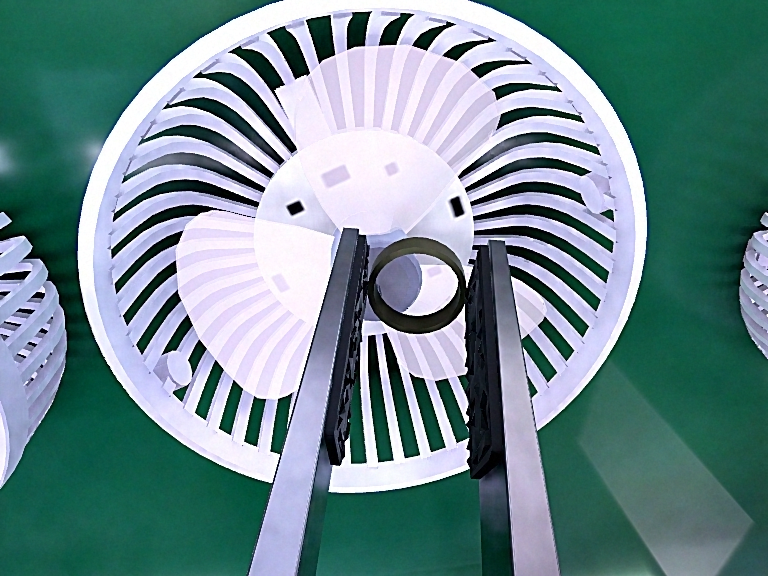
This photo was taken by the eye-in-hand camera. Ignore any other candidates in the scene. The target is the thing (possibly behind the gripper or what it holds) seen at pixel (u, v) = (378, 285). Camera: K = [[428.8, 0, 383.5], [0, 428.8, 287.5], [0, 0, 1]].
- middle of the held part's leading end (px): [416, 281]
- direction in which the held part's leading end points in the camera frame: [0.08, -0.48, 0.87]
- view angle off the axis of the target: 29 degrees
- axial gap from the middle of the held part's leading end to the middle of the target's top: 0.0102 m
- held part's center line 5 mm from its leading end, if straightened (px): [420, 289]
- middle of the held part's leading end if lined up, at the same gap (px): [381, 301]
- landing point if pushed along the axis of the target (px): [410, 266]
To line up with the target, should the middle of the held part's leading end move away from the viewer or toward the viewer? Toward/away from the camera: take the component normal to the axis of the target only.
away
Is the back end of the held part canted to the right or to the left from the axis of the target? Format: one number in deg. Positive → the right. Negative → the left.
-11
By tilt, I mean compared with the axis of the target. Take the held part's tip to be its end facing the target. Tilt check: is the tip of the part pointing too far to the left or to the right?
right
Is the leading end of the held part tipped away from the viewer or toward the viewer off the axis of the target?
away
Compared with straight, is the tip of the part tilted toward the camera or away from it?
The tip is tilted 4° away from the camera.
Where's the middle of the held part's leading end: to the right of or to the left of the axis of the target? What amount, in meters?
0.0121 m right
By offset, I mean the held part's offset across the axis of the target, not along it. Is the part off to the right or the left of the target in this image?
The right
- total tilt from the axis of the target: 11 degrees
